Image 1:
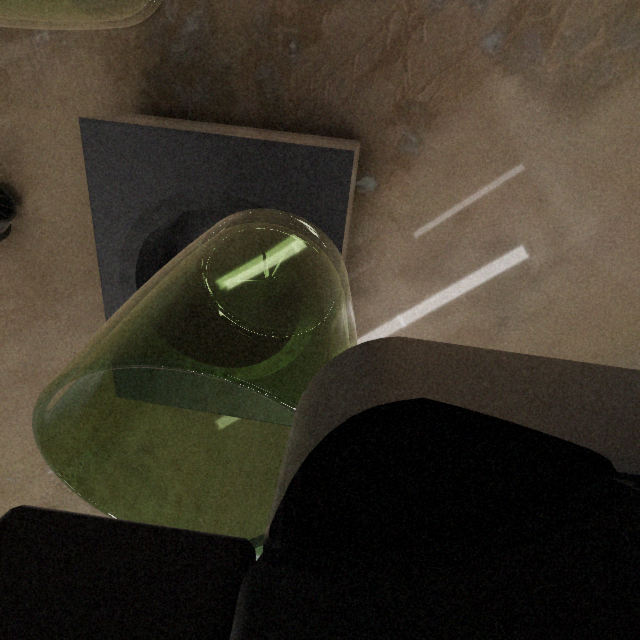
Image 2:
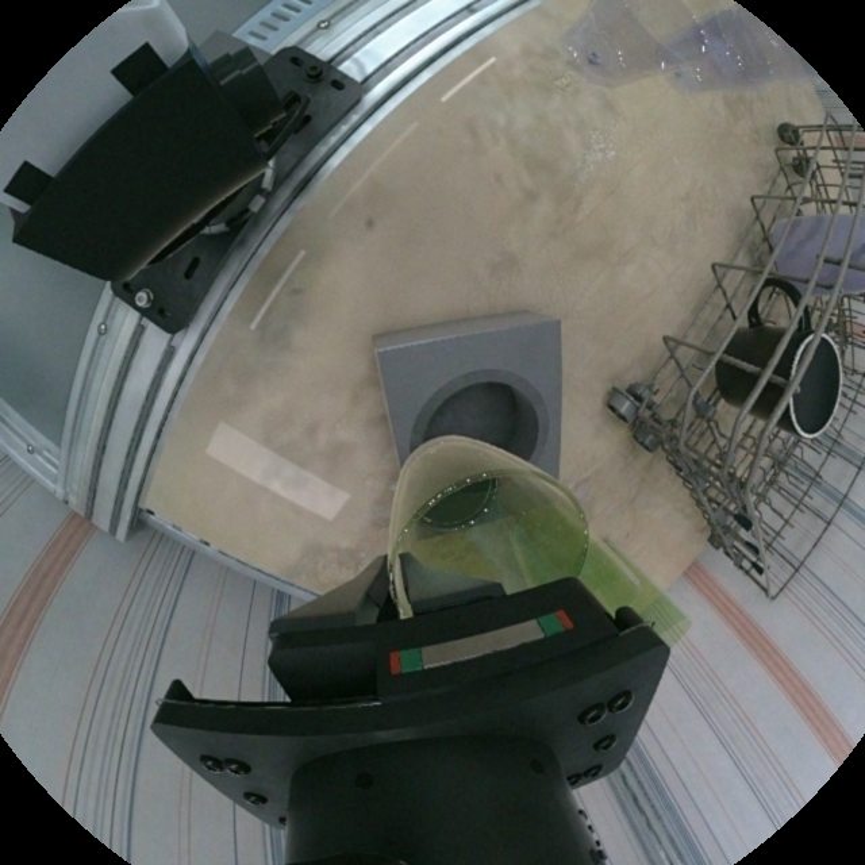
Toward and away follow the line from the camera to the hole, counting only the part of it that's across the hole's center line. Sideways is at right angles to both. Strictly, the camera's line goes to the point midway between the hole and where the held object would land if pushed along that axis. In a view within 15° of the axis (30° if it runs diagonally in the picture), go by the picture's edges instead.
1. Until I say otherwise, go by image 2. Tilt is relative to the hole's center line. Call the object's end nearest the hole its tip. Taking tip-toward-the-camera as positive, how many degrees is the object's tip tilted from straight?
-12 degrees
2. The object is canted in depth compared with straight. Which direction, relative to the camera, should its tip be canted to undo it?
Toward the camera
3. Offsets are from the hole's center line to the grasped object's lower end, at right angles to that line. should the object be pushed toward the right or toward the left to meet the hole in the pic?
toward the right
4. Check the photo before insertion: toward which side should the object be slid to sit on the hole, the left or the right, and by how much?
The right, 31.9 mm
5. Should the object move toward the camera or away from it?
toward
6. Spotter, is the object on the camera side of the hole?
No
